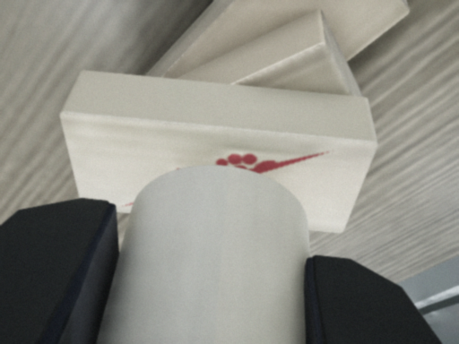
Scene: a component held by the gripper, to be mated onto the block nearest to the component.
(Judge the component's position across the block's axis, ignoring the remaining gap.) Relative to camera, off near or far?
Near

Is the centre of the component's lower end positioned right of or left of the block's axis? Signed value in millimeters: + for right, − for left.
1.6

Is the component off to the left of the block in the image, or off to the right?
It's off to the right.
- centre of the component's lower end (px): (219, 226)
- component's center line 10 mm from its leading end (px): (213, 278)
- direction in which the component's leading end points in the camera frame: [0.06, -0.71, 0.70]
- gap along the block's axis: 20.4 mm
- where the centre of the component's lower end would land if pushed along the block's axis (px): (227, 143)
